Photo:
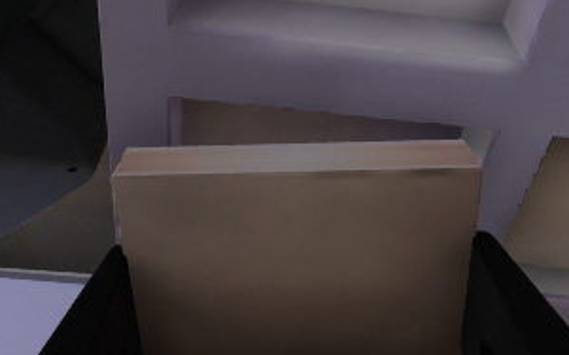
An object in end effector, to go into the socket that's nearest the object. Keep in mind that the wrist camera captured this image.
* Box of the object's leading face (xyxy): [125, 138, 465, 331]
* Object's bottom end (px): (295, 243)
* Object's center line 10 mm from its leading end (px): (296, 281)
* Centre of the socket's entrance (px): (316, 200)
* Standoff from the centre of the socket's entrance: 16 mm

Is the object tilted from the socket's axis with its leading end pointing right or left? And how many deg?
1 degree left

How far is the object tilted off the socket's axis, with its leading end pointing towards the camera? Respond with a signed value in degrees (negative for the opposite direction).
-13

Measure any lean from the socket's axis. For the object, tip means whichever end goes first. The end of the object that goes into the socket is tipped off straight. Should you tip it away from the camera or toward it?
toward
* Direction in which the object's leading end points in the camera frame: [0.04, -0.43, 0.90]

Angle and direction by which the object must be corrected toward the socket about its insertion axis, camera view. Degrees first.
9° clockwise

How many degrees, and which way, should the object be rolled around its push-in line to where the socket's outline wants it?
9° clockwise.
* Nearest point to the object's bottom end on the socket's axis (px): (318, 264)
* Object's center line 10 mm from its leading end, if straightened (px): (295, 292)
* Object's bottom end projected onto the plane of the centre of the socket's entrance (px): (296, 181)

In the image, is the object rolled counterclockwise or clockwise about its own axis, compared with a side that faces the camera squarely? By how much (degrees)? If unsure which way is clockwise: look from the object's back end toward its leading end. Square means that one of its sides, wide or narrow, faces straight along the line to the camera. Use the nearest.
1 degree counterclockwise
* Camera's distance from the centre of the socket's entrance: 12.0 cm

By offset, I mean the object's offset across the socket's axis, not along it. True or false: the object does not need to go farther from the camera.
False

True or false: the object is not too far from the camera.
True

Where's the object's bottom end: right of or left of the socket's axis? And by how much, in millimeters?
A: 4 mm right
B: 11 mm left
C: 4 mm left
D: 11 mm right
C
